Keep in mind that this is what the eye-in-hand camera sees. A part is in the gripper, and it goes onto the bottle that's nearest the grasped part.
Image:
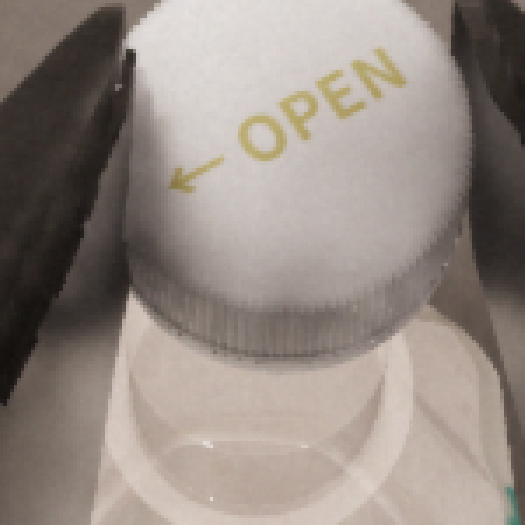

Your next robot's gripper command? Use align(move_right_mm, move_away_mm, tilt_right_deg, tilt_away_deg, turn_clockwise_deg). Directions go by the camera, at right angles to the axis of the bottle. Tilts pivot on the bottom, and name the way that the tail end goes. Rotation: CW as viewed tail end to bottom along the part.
align(-1.8, -4.3, 1, 6, 0)
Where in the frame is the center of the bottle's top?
(258, 321)
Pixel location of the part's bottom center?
(282, 198)
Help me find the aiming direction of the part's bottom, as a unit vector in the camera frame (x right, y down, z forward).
[-0.01, 0.55, 0.84]
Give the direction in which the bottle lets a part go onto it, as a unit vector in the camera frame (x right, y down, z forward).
[-0.03, 0.63, 0.77]
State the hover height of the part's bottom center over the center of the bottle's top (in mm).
15 mm
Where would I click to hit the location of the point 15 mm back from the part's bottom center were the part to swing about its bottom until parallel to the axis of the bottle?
(286, 102)
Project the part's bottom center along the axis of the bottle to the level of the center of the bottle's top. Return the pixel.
(279, 278)
